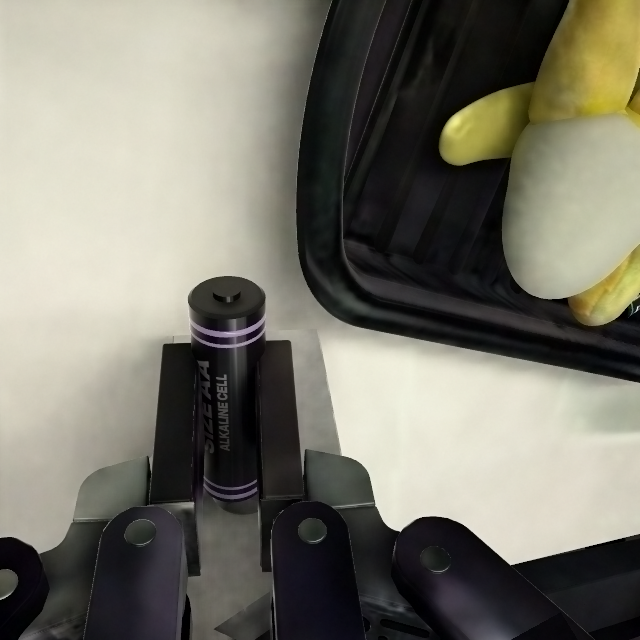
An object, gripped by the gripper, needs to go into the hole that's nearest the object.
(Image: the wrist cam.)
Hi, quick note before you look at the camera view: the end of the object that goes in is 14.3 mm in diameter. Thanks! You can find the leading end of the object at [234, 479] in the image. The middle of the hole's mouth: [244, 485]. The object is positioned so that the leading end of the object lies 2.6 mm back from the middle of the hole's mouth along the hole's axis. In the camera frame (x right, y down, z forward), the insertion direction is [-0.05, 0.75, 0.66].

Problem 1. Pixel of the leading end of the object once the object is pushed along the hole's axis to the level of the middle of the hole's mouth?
[234, 486]

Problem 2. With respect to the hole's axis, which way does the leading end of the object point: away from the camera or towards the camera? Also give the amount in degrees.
Towards, 6 deg

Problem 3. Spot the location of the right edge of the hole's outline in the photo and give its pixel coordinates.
[278, 483]

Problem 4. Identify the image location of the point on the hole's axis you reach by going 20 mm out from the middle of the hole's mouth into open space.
[242, 427]
